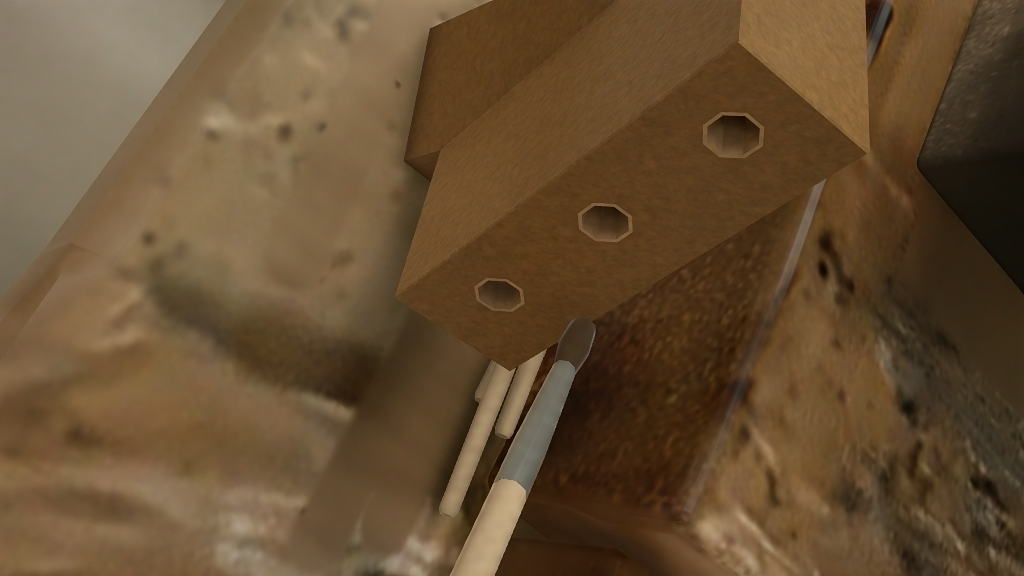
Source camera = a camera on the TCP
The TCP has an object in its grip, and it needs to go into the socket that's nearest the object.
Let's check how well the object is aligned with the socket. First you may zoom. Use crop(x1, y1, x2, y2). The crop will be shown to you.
crop(440, 130, 740, 430)
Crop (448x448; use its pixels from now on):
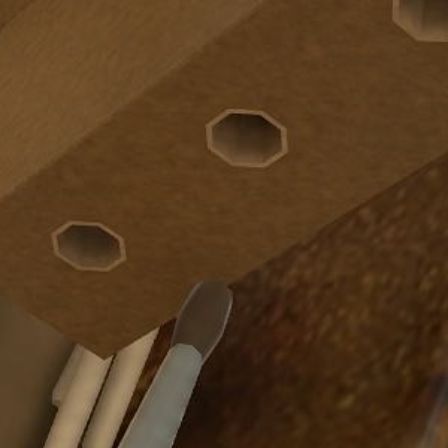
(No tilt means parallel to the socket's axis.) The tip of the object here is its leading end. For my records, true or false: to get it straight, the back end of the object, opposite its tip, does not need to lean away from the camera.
False
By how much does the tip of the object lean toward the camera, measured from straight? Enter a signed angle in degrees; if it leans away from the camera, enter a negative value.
-14.3°
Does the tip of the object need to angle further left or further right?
Further left
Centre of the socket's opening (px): [246, 138]
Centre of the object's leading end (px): [220, 279]
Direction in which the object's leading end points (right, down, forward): [0.29, -0.53, 0.79]
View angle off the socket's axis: 46.0°
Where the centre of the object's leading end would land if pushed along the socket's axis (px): [244, 139]
